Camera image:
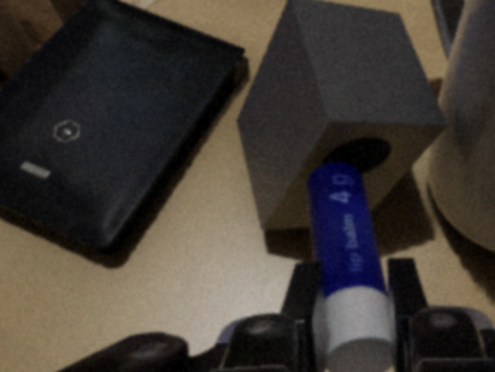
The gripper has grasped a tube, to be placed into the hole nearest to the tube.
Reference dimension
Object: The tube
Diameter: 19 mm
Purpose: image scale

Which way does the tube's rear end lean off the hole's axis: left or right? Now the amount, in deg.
4 degrees left

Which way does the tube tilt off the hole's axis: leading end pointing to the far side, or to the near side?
far side
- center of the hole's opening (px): [356, 158]
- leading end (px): [334, 184]
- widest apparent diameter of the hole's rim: 72 px
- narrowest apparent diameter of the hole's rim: 35 px
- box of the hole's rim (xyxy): [321, 137, 390, 177]
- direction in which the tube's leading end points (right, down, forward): [-0.14, -0.65, 0.75]
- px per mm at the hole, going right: 2.9
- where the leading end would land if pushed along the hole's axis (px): [327, 161]
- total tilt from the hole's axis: 23 degrees
